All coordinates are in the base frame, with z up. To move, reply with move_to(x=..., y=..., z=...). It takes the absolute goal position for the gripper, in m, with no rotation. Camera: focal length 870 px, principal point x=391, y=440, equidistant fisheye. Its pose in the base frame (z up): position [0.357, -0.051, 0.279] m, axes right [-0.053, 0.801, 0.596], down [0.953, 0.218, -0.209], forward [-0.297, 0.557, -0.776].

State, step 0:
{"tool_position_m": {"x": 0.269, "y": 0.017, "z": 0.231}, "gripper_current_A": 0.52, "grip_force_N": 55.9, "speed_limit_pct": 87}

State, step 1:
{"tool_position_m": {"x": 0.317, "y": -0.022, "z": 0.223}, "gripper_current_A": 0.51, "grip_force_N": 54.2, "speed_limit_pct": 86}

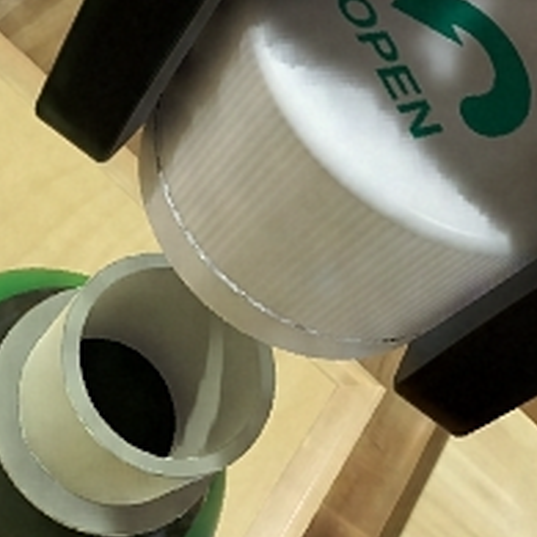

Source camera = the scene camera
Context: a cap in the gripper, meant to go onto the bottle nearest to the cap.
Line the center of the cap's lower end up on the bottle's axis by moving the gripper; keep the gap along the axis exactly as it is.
move_to(x=0.324, y=-0.022, z=0.223)

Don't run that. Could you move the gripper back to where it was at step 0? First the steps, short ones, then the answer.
Now at {"x": 0.317, "y": -0.022, "z": 0.223}
Move by {"x": -0.048, "y": 0.039, "z": 0.008}
x: 0.317 - 0.048 = 0.269
y: -0.022 + 0.039 = 0.017
z: 0.223 + 0.008 = 0.231
Answer: move_to(x=0.269, y=0.017, z=0.231)
